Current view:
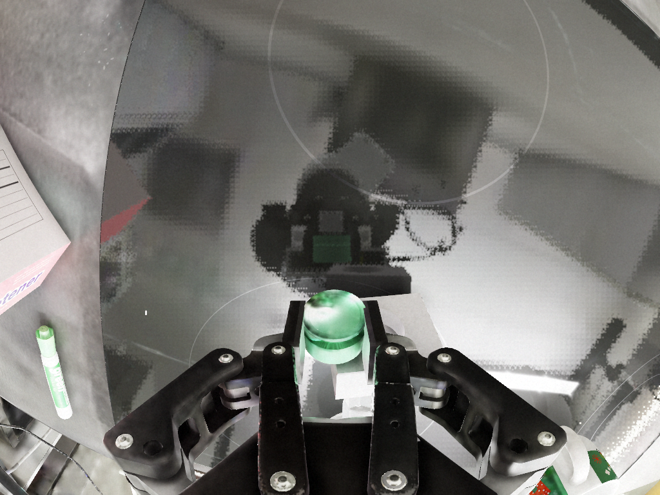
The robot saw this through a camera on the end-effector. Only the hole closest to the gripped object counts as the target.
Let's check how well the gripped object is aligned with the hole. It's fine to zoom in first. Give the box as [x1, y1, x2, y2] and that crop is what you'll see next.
[230, 250, 440, 460]
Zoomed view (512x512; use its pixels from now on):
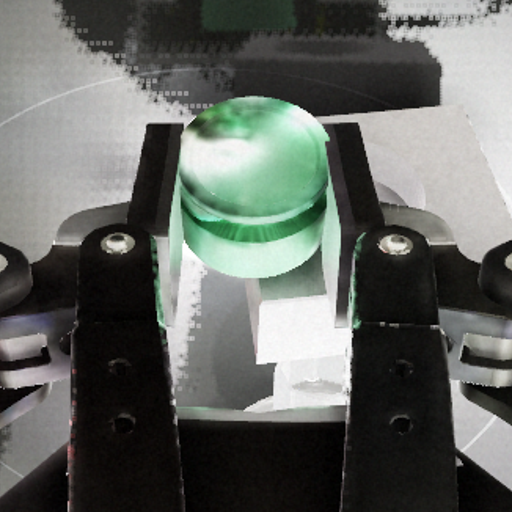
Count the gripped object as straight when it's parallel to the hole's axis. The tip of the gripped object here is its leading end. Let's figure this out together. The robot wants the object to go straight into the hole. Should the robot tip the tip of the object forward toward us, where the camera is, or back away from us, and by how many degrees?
Forward toward us, 3 degrees.
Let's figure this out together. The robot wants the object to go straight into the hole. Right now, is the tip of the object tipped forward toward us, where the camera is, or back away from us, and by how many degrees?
Back away from us, 3 degrees.
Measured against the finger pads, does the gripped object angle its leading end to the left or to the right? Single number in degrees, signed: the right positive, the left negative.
0
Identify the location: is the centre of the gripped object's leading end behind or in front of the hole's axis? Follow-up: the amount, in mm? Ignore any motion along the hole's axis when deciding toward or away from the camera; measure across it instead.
In front, 12.5 mm
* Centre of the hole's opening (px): (353, 192)
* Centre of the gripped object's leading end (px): (253, 215)
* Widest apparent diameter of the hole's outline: 146 px
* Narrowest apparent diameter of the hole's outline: 110 px
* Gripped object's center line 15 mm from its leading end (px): (253, 169)
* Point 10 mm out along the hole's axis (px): (358, 161)
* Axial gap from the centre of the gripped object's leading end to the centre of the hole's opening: 4.5 mm
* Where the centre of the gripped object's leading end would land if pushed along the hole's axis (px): (252, 228)
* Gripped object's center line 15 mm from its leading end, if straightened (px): (254, 166)
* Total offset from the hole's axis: 23.8 mm
